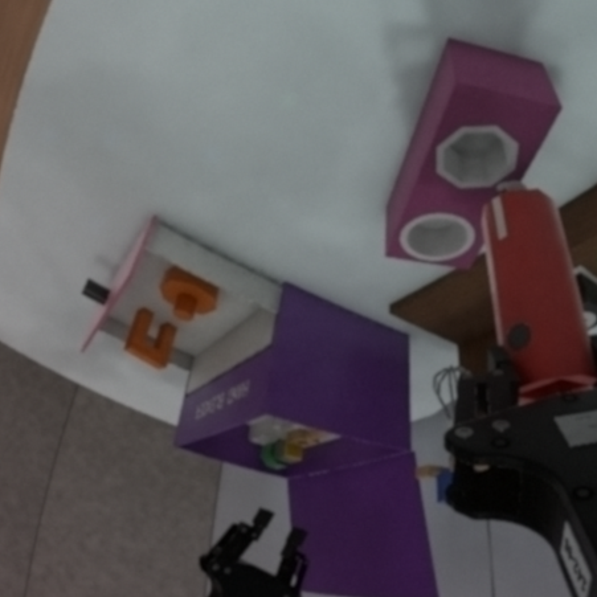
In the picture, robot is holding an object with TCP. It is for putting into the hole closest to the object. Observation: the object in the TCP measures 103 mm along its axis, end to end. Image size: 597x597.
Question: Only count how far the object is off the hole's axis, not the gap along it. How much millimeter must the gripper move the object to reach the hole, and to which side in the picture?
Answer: 14.9 mm to the left
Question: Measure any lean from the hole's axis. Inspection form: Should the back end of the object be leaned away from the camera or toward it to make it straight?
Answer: The back end should be leaned 6° toward the camera.
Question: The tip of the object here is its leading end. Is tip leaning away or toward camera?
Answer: toward
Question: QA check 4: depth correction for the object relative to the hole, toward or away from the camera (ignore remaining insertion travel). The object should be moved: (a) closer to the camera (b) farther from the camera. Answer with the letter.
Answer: a
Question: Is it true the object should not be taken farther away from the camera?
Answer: Yes
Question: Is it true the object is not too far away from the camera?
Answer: No
